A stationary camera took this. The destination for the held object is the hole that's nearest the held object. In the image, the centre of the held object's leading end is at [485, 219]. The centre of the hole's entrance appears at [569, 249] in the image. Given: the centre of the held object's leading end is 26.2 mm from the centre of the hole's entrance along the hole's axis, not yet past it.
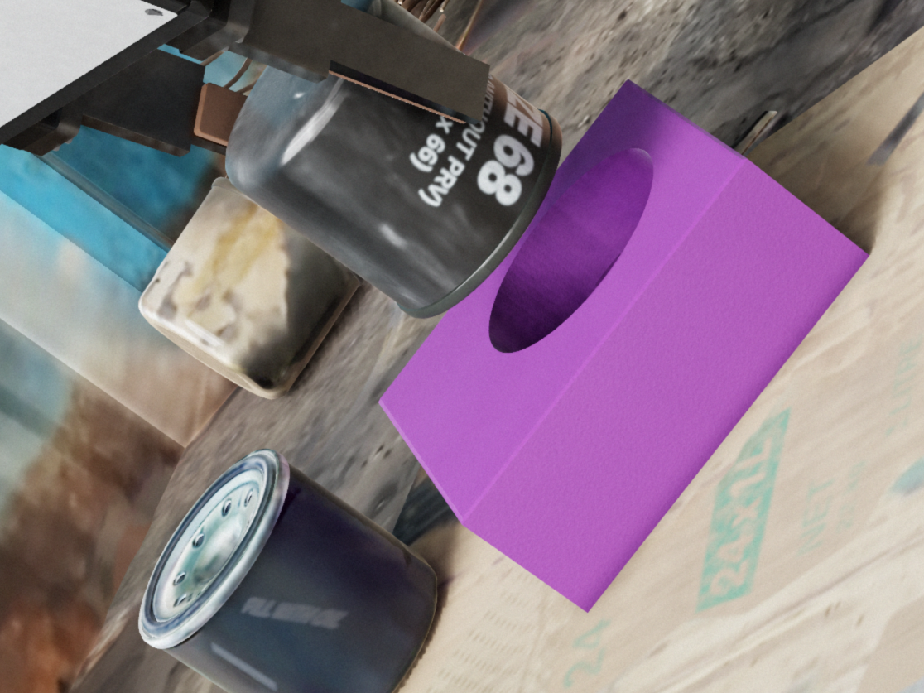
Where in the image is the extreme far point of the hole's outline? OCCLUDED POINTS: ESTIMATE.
[536, 225]
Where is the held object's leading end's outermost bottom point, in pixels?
[414, 317]
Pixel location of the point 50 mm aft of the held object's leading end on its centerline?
[345, 117]
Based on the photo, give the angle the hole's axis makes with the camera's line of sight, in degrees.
70°
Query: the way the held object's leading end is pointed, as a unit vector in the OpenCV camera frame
[0.76, 0.54, 0.37]
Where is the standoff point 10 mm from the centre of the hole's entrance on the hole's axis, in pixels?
[542, 229]
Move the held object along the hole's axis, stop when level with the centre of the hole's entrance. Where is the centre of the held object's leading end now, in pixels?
[556, 273]
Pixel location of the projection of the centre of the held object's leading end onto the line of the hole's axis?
[498, 196]
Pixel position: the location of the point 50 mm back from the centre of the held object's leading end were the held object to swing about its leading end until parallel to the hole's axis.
[345, 114]
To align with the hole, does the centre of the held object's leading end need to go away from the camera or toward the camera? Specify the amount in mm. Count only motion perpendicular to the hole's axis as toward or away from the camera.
away, 3 mm
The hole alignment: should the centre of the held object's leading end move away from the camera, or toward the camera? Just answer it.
away
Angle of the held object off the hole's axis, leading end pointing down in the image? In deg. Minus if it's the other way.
-1
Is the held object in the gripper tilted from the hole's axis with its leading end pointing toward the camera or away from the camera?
away
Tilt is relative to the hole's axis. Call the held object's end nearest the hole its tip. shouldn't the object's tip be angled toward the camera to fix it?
yes
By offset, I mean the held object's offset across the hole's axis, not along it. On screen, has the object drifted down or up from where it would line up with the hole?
Down
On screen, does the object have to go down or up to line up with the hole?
Up
